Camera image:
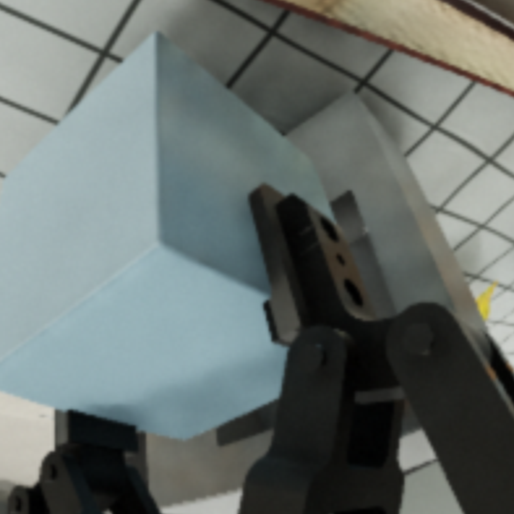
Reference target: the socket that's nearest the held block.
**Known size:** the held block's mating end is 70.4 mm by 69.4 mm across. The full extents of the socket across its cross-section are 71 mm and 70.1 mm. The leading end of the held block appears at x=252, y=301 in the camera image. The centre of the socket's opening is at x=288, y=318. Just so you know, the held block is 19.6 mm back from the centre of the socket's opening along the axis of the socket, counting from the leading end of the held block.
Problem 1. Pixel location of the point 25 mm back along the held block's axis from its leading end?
x=194, y=273

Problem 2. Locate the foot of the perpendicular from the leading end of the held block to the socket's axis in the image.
x=253, y=299

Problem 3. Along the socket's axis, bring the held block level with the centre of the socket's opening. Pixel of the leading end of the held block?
x=288, y=320

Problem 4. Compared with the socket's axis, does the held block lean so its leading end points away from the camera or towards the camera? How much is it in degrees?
2 deg towards

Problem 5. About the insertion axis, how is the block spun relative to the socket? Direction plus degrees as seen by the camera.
CCW 2°

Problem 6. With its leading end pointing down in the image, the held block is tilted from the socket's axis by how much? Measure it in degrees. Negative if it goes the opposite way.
-3

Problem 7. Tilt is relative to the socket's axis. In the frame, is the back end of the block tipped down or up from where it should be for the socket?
down

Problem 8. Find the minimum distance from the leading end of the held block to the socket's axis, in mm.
0.7
